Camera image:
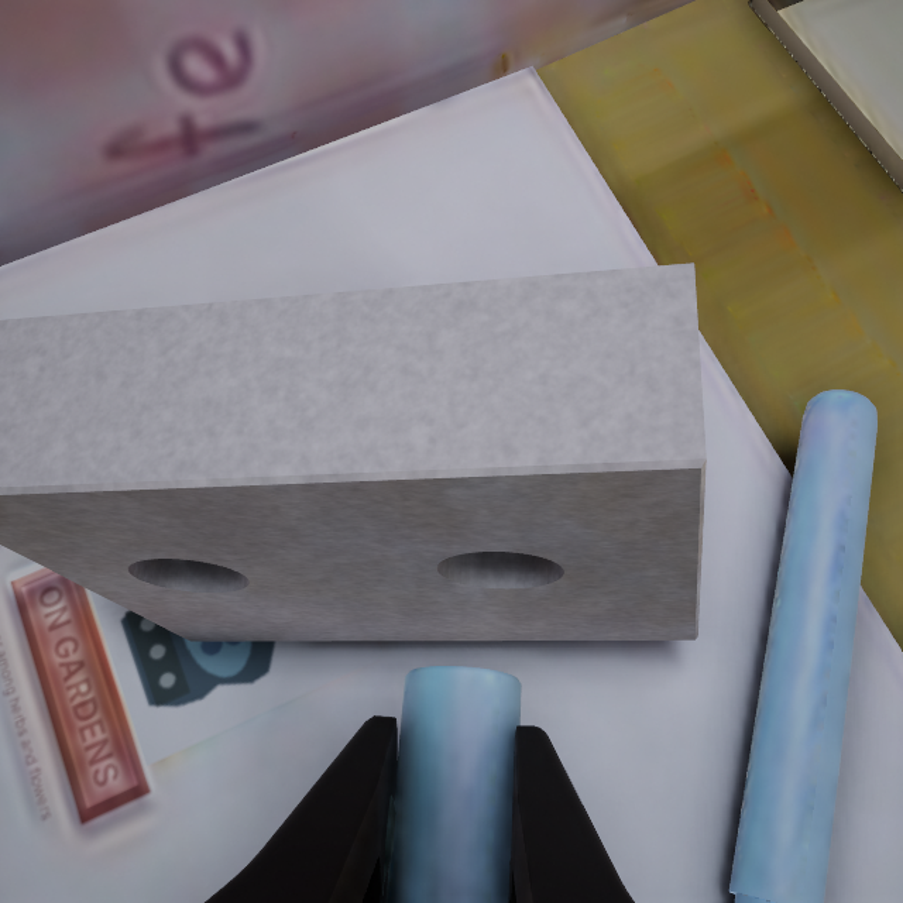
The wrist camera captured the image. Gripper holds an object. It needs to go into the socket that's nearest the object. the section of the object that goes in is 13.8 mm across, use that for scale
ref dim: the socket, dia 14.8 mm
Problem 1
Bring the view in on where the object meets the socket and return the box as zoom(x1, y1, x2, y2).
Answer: zoom(280, 443, 740, 903)
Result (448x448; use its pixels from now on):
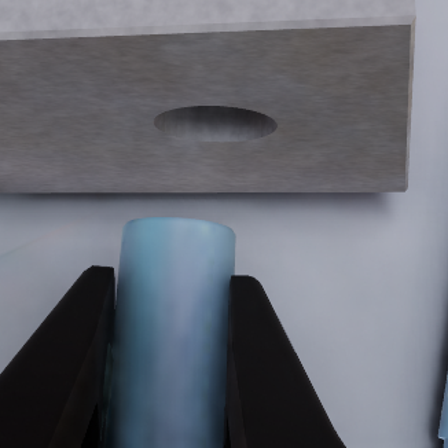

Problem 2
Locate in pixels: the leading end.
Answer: (179,228)

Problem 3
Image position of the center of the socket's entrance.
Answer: (215,124)

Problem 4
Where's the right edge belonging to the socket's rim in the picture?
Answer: (277,127)

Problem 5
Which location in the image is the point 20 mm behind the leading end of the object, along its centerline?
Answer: (168,406)

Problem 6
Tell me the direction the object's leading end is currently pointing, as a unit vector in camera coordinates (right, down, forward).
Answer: [0.06, -0.92, 0.39]

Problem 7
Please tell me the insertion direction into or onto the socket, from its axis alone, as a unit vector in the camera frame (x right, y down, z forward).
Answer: [0.05, -0.91, 0.40]

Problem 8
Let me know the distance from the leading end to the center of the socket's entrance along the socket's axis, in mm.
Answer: 11.3 mm

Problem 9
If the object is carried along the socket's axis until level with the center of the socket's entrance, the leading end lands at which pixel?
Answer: (182,137)

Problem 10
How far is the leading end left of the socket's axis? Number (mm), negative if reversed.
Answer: +3.9

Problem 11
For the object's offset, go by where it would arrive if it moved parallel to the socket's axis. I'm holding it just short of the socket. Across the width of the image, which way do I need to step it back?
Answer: To the right.

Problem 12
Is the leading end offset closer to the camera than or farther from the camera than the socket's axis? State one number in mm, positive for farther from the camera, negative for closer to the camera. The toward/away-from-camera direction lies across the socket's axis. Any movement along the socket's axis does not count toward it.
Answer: +5.9

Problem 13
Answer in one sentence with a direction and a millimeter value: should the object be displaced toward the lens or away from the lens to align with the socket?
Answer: It should be displaced 5.9 mm toward the lens.

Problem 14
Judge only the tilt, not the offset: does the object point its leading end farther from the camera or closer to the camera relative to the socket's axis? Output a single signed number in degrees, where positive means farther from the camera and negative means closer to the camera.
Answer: 0

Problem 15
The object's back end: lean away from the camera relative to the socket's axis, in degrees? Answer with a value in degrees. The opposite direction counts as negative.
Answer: 0
